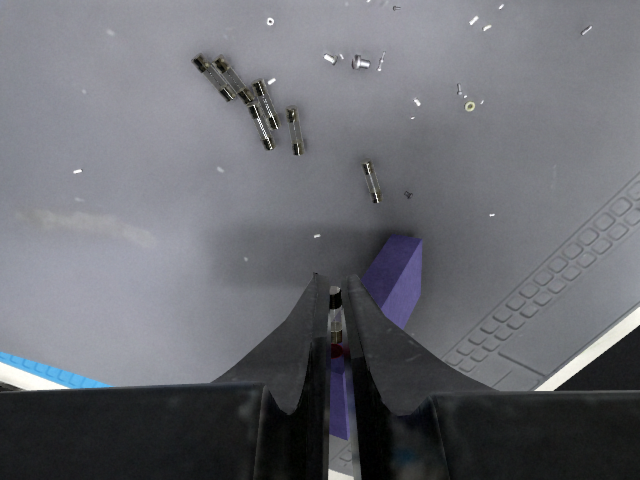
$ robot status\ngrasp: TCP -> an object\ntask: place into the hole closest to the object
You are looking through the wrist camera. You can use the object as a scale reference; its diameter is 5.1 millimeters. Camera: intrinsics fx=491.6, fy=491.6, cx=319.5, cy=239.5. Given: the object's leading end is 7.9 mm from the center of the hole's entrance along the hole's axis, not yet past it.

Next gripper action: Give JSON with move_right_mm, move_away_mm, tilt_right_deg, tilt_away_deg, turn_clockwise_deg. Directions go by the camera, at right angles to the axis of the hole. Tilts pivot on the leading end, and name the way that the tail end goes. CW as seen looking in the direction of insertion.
{"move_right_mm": -1.5, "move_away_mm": 3.1, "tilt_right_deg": 0, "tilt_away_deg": 0, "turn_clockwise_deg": 0}
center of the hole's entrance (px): (332,350)
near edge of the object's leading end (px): (336,344)
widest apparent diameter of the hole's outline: 20 px
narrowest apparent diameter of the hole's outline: 14 px
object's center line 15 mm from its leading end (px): (333,302)
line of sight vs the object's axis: 48 degrees
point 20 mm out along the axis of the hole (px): (328,303)
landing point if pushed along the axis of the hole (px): (337,357)
